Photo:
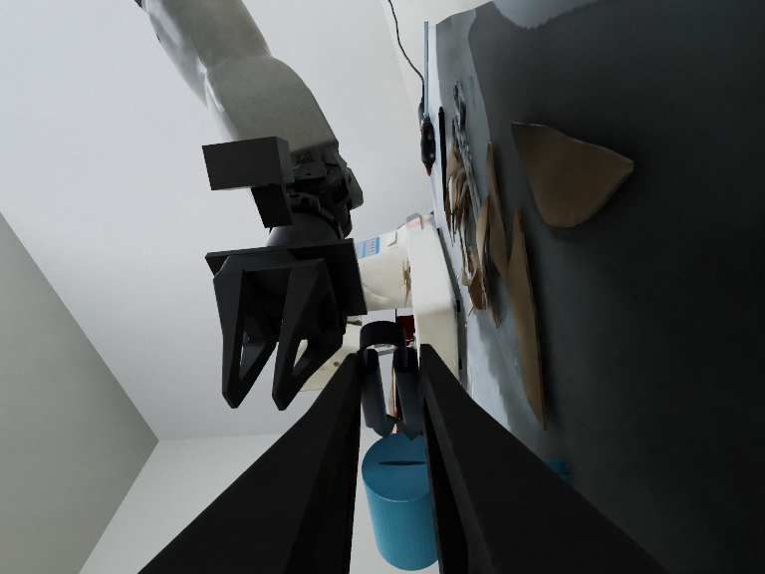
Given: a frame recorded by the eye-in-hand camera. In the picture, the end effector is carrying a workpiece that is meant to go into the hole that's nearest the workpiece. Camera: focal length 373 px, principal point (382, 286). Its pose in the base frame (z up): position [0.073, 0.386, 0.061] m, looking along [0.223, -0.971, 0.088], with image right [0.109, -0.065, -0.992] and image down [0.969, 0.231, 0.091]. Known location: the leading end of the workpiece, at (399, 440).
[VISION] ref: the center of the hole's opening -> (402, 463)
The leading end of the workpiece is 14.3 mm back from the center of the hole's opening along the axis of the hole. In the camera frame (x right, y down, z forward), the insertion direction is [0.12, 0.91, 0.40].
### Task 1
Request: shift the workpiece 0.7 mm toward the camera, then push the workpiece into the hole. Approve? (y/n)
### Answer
No. Tilt the workpiece's tail end 30° away from the camera, pivoting on its leading end. Then make that move, and slide it straight in.

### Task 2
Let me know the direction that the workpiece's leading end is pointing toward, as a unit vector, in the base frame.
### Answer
[0.76, -0.64, 0.05]

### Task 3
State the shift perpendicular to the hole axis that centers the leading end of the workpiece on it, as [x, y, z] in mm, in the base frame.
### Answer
[0.1, 0.7, -0.1]

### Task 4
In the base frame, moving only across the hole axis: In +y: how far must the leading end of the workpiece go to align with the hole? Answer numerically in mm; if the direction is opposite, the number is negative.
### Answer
0.7

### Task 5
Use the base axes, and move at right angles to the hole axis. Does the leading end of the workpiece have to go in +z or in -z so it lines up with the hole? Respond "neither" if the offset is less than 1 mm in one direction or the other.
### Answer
neither

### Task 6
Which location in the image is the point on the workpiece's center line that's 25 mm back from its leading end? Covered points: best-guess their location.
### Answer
(396, 424)

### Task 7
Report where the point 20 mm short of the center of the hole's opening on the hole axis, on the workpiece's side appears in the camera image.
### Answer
(398, 432)

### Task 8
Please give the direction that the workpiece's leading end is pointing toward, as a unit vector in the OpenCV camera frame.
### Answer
[0.08, 0.60, 0.80]

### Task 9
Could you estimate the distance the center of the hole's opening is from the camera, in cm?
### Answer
20.0 cm

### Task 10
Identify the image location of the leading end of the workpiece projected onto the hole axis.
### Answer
(399, 441)

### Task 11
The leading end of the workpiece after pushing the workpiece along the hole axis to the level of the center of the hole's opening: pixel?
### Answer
(401, 462)

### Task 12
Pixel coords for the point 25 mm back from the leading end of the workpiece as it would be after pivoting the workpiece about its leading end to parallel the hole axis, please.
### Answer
(393, 398)
